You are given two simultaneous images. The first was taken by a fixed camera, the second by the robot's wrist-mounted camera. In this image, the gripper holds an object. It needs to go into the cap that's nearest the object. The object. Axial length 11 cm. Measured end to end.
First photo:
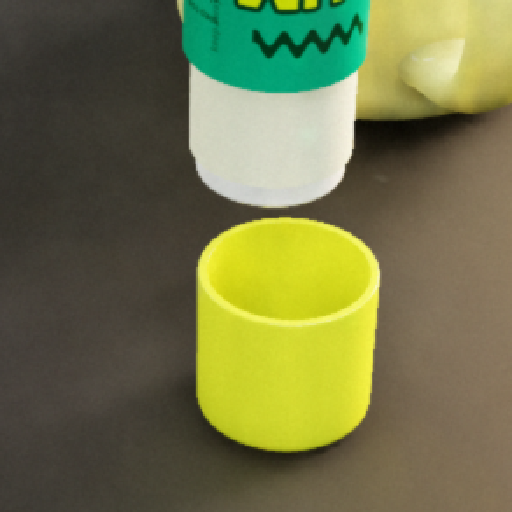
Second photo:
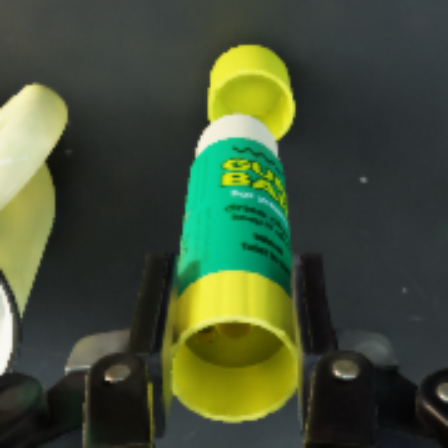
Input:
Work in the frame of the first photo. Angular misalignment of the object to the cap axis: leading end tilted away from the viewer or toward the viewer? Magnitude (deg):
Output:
toward, 1°
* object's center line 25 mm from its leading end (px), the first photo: [275, 37]
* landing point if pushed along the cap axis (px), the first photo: [267, 242]
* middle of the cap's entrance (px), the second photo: [251, 110]
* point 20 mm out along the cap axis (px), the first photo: [293, 171]
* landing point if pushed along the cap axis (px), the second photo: [237, 127]

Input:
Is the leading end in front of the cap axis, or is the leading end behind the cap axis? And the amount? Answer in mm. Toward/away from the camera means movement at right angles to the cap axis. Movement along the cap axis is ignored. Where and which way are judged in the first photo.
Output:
behind, 8 mm

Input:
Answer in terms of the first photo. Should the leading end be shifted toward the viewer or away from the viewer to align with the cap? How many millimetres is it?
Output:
toward, 8 mm
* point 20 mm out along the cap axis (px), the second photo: [252, 133]
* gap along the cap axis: 15 mm
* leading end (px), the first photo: [270, 168]
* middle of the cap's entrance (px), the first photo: [289, 269]
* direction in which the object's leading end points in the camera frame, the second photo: [-0.01, -0.42, 0.91]
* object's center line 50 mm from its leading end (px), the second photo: [236, 224]
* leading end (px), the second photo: [237, 146]
